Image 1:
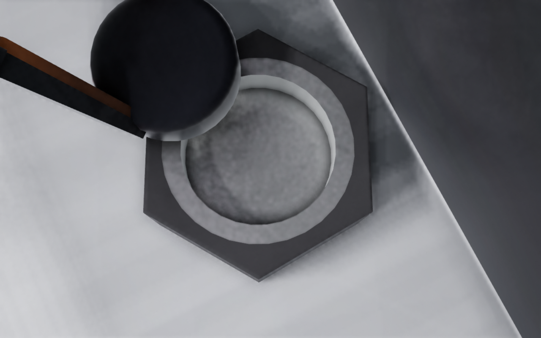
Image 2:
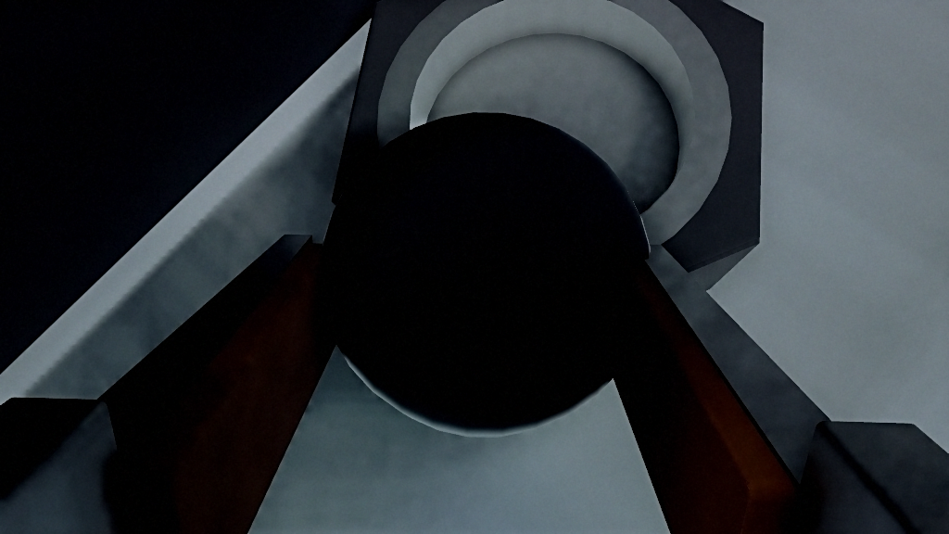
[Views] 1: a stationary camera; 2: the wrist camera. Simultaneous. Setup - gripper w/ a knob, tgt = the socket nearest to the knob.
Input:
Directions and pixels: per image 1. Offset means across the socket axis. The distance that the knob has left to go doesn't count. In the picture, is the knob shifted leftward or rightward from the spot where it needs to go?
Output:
It's shifted leftward.
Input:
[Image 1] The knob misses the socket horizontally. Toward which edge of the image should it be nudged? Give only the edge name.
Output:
right
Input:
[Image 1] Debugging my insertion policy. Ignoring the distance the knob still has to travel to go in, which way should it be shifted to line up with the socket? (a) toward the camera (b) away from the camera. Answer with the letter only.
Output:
a
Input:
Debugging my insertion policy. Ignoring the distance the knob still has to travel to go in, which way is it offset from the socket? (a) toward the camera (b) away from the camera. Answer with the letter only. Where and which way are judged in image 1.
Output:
b
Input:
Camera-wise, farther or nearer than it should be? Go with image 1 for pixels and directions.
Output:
Farther
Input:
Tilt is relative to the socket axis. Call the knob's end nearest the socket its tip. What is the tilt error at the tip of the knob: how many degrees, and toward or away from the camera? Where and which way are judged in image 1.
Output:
5° away from the camera
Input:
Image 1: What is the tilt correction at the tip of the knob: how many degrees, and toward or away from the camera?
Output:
5° toward the camera
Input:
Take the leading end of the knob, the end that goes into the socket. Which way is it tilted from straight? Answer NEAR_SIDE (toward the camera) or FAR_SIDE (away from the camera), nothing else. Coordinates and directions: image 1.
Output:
FAR_SIDE
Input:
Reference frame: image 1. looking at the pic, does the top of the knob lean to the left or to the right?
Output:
left
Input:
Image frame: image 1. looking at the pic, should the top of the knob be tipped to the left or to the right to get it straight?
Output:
right
